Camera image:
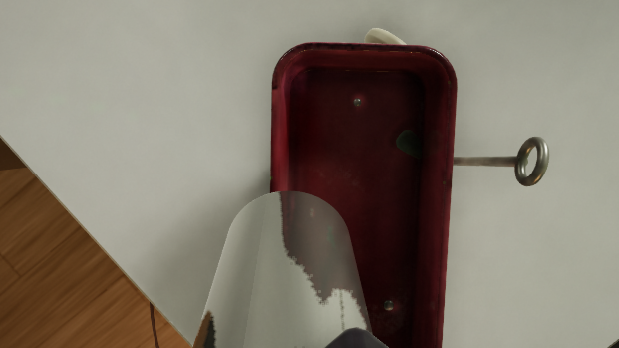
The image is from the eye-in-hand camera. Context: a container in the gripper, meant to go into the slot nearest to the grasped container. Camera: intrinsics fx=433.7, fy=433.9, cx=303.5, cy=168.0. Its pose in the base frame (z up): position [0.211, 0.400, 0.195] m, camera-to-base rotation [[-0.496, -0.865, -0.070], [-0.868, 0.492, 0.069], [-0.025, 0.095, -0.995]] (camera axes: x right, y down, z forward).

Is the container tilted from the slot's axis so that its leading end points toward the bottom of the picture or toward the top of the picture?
up
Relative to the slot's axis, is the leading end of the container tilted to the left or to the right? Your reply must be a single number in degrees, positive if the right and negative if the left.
-2
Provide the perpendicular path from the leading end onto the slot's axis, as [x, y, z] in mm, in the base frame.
[-7.7, -17.0, 0.0]
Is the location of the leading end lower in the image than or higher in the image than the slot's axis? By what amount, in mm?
1.8 mm lower
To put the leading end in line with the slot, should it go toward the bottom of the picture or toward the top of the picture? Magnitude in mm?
1.8 mm up
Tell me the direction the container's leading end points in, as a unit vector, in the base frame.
[0.24, -0.09, -0.97]
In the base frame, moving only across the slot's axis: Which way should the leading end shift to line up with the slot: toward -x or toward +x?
-x
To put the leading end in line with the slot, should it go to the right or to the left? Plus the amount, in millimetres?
18.6 mm right
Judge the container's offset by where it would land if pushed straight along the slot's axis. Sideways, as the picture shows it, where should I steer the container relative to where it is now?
Further right
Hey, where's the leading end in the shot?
(288, 246)
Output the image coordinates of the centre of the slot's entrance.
(358, 231)
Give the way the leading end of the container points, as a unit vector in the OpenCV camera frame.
[-0.02, -0.34, 0.94]
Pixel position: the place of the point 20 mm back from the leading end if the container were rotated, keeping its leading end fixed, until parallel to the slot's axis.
(283, 272)
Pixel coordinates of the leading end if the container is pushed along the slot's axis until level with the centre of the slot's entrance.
(290, 237)
